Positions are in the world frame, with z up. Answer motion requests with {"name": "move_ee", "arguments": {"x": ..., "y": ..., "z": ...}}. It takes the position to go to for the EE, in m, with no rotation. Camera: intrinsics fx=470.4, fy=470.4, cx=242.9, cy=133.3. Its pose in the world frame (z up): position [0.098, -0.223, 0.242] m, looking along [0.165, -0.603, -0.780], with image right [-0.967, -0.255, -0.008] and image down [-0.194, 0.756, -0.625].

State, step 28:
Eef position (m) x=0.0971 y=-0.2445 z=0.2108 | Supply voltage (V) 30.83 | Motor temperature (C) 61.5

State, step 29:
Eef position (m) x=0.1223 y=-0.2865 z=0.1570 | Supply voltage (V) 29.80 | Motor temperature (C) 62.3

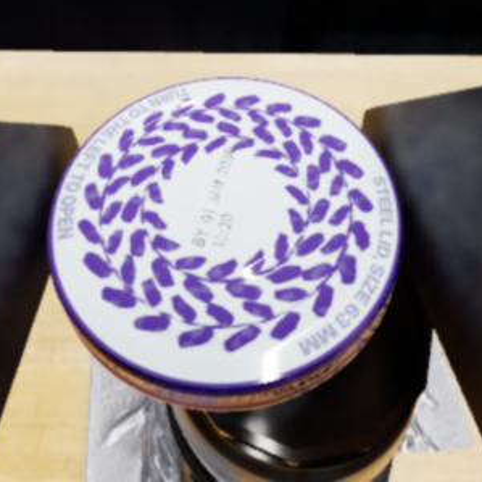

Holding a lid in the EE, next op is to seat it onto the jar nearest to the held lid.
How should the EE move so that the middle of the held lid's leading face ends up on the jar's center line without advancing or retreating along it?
{"name": "move_ee", "arguments": {"x": 0.1051, "y": -0.2826, "z": 0.1570}}

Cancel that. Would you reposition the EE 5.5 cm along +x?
{"name": "move_ee", "arguments": {"x": 0.1773, "y": -0.2865, "z": 0.1570}}
